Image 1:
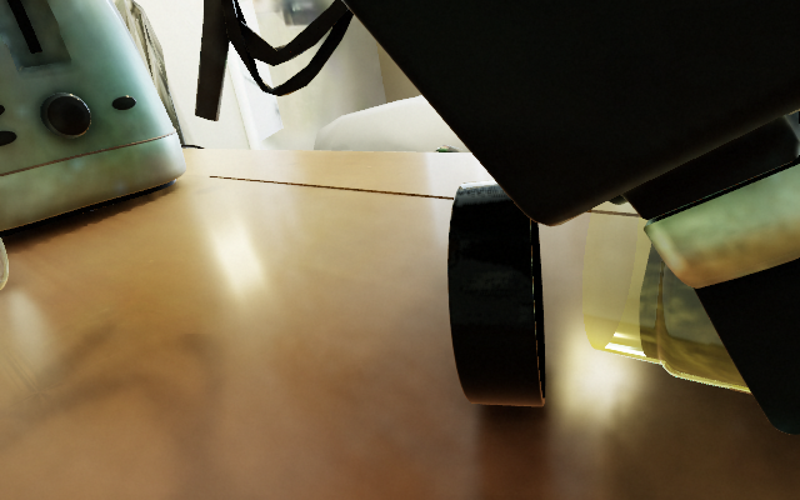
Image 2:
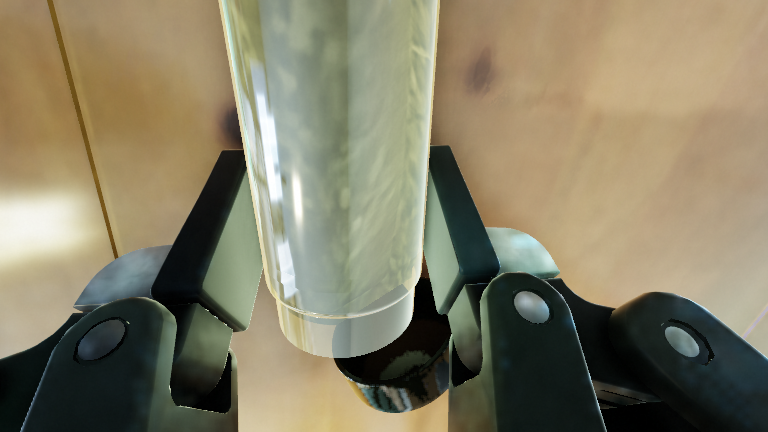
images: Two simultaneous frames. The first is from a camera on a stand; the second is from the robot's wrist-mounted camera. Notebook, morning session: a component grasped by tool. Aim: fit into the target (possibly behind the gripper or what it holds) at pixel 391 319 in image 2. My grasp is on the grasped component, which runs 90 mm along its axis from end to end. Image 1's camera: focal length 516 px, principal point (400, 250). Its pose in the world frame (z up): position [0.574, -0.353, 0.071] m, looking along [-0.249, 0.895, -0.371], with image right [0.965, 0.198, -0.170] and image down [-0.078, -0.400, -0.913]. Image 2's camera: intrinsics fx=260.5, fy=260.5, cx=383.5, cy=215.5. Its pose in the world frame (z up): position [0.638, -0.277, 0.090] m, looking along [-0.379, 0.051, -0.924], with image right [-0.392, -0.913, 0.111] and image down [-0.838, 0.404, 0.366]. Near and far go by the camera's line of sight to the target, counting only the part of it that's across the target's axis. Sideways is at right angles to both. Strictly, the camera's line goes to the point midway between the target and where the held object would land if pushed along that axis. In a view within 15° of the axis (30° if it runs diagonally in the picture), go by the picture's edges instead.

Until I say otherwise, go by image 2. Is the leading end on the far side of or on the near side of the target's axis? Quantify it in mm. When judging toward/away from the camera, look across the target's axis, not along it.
Near side, 0.5 mm
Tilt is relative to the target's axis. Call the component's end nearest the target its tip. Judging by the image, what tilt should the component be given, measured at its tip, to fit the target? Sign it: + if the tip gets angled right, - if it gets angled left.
21°
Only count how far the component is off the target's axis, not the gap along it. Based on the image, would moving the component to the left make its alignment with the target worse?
Yes
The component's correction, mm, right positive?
9.8 mm
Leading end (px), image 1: (614, 252)
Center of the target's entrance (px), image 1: (538, 289)
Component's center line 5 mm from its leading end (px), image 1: (641, 254)
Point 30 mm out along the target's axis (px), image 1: (712, 283)
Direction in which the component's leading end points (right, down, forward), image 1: [-0.80, -0.11, 0.58]
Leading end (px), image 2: (348, 302)
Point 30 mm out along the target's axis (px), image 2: (357, 246)
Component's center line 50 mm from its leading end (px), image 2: (340, 132)
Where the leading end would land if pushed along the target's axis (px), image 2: (366, 335)
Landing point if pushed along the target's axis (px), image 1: (538, 255)
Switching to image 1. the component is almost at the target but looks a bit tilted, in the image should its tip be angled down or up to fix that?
its tip should be angled down.
